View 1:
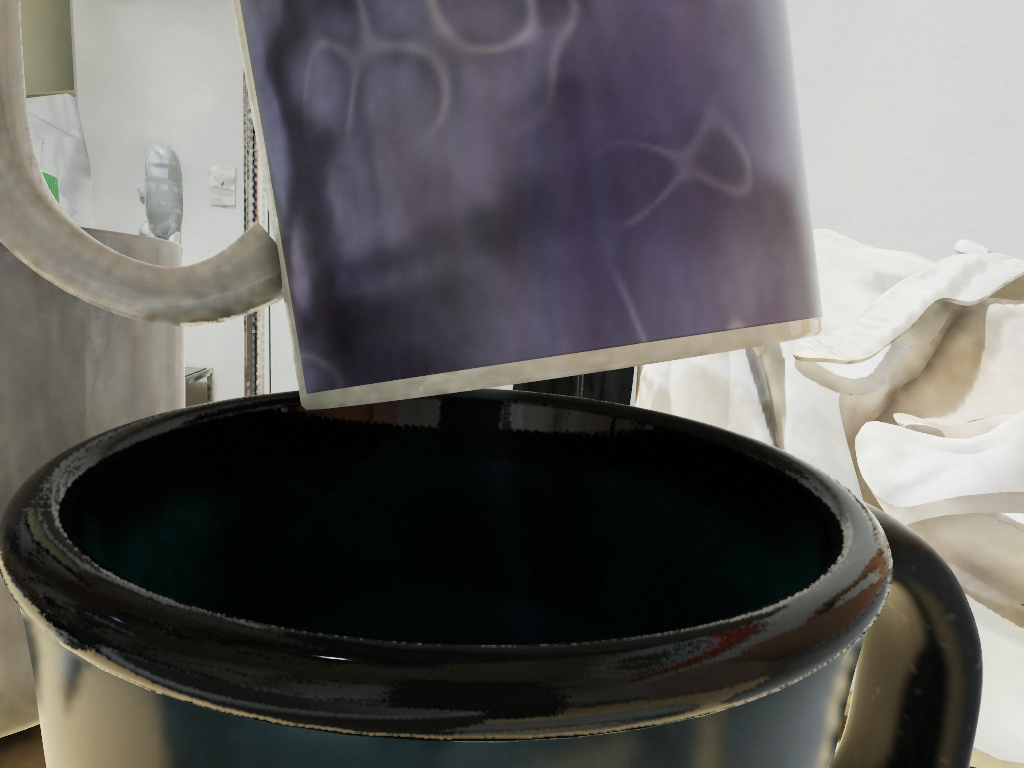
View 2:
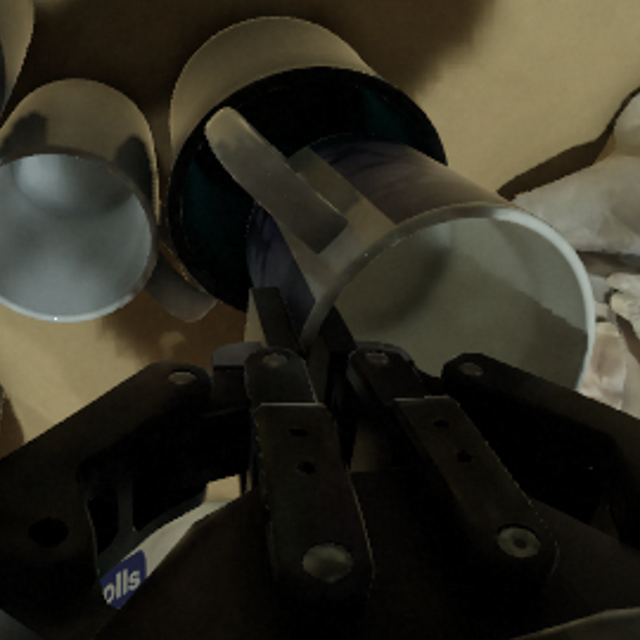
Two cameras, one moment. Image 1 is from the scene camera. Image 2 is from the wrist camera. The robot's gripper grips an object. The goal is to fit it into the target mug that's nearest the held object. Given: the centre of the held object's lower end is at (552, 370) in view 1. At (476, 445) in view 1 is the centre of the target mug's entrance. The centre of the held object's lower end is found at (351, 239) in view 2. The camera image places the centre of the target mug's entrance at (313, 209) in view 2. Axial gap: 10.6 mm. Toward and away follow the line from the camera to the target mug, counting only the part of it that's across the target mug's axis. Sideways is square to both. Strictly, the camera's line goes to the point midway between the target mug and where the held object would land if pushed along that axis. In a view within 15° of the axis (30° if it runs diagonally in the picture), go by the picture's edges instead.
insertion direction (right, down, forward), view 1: [-0.06, 0.99, 0.15]
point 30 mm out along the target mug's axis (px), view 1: (487, 234)
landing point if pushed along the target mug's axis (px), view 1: (548, 436)
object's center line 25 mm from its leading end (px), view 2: (372, 264)
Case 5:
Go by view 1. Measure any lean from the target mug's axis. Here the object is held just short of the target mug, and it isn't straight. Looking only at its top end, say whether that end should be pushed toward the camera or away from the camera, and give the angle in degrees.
Toward the camera, 6°
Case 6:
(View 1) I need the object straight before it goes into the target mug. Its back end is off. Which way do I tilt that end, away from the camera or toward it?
Toward the camera.
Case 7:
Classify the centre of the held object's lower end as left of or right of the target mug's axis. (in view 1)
right
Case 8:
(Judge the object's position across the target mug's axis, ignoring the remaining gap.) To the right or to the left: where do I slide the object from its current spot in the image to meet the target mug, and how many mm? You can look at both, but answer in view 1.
To the left, 10.8 mm
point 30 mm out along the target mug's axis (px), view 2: (332, 256)
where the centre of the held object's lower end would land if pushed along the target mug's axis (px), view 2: (344, 223)
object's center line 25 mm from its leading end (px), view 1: (529, 211)
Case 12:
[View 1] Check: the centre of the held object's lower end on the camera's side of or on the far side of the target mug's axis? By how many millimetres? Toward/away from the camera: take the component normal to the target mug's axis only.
7.9 mm to the far side
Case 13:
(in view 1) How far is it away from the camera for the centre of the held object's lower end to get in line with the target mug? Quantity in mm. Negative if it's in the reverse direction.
-7.9
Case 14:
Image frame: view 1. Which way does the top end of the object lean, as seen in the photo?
Left
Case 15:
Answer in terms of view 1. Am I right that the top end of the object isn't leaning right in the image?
Yes
